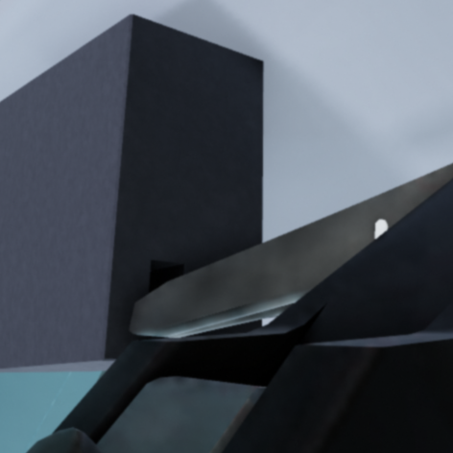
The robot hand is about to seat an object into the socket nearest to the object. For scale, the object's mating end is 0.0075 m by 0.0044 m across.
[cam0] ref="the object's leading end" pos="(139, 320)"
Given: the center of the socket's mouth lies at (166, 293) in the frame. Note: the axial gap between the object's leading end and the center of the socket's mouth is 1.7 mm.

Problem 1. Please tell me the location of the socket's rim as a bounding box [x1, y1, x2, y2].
[147, 259, 184, 326]
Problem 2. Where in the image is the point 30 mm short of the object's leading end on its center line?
(313, 266)
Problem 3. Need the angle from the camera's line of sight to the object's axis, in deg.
36°
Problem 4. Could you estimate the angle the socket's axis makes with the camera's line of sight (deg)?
34°
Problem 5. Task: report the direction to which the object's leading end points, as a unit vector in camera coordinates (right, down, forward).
[-0.74, 0.36, 0.56]
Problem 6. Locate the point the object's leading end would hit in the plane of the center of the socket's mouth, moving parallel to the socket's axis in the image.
(132, 321)
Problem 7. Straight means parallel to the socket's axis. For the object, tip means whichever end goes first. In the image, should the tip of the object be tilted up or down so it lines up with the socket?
up
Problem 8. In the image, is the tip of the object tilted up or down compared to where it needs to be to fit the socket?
down
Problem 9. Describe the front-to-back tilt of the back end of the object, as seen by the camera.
Leaning away from the camera
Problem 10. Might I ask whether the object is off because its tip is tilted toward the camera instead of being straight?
Yes
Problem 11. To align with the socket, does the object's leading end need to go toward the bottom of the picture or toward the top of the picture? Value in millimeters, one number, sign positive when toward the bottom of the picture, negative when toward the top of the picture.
-2.8
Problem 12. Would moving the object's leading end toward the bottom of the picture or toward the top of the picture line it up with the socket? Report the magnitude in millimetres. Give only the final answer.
Up, 2.8 mm
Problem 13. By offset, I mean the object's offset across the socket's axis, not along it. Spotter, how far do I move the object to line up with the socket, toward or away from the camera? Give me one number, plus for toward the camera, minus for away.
-5.4 mm
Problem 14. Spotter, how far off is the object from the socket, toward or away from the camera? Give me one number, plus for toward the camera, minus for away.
+5.4 mm
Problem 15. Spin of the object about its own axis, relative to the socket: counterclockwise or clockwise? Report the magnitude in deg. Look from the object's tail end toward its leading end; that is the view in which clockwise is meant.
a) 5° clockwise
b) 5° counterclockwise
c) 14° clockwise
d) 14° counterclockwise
c
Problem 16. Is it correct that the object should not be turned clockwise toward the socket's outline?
Yes
